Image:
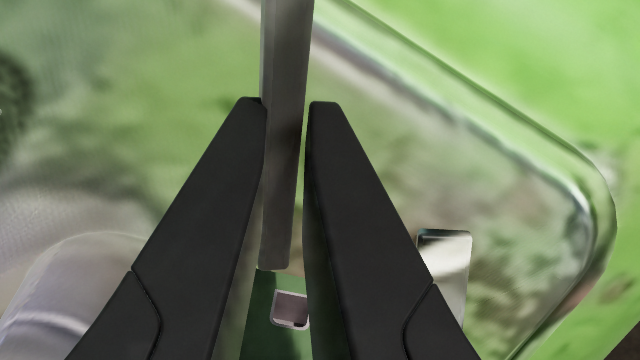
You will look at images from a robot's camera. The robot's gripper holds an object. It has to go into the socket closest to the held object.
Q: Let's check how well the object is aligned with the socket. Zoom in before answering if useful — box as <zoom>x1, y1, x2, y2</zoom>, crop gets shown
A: <zoom>140, 90, 410, 360</zoom>
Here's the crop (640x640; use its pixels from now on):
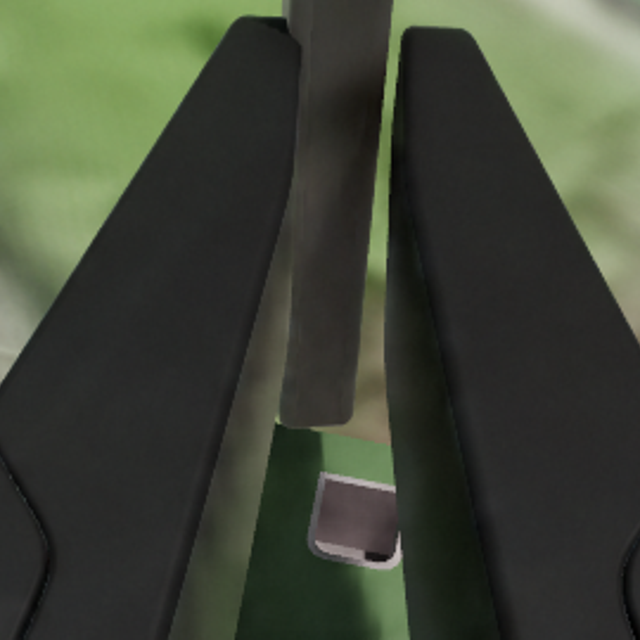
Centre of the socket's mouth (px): (359, 521)
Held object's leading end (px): (313, 401)
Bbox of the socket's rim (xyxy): [311, 478, 405, 565]
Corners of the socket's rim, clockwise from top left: (325, 478), (405, 494), (393, 565), (311, 550)
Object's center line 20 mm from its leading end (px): (322, 251)
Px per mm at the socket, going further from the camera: 11.0
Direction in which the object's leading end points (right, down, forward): [-0.09, 0.62, 0.78]
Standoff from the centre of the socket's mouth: 8.4 mm
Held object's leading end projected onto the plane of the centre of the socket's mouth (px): (304, 453)
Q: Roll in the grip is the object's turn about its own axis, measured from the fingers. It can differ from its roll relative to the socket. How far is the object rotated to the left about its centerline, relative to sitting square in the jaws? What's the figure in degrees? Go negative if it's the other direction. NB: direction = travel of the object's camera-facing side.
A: -7
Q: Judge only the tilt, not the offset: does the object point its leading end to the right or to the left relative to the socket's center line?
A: Right
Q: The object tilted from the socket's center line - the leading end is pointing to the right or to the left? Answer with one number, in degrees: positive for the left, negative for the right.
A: -3
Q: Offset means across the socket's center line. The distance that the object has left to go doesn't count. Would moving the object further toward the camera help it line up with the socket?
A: Yes
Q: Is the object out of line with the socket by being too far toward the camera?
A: No
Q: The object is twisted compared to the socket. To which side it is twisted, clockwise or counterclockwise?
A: Counterclockwise
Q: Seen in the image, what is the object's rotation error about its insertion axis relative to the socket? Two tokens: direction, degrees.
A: anticlockwise 15
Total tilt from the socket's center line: 3 degrees
